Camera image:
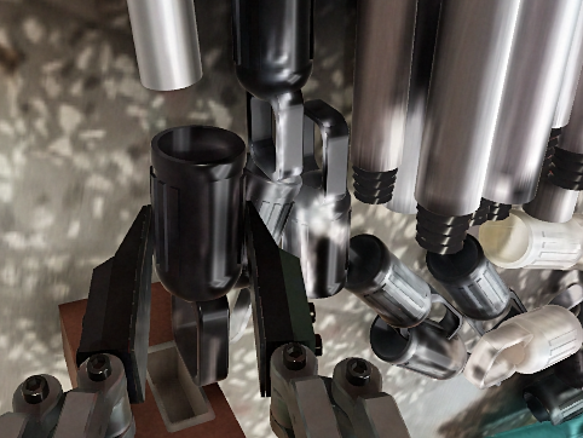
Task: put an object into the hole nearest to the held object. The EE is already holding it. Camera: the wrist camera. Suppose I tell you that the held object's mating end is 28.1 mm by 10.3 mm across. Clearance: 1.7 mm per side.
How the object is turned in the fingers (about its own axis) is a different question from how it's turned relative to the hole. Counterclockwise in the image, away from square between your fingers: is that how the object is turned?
Yes
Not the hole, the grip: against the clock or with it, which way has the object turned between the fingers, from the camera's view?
against
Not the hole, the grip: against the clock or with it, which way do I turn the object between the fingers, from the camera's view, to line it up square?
with
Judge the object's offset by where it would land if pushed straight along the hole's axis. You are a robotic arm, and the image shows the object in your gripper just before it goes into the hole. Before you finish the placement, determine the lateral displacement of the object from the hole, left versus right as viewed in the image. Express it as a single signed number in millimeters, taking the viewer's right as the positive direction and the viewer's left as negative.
+8.3 mm
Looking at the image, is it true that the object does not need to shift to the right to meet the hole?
Yes
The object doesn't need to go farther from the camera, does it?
No, it doesn't.
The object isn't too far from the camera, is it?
Yes, it is.
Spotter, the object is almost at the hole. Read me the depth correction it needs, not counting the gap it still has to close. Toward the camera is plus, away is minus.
+3.3 mm
